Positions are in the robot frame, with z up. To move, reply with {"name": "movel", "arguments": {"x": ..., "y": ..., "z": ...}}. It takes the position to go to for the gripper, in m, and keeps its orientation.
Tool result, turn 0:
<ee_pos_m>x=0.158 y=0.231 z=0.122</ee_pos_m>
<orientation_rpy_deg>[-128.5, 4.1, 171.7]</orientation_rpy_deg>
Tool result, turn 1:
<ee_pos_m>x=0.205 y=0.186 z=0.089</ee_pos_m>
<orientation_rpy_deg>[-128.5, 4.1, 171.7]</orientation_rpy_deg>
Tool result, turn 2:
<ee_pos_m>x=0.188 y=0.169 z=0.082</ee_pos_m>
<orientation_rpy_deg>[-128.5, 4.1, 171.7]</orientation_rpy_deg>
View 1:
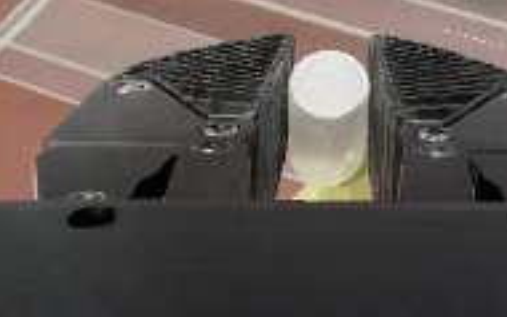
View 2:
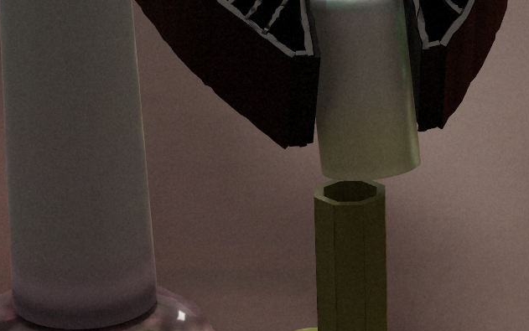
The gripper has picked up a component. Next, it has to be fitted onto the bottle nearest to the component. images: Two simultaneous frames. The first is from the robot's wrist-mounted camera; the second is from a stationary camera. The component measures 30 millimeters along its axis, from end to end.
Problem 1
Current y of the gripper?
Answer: 0.169
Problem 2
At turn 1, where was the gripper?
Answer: x=0.205 y=0.186 z=0.089
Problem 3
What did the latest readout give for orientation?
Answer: [-128.5, 4.1, 171.7]
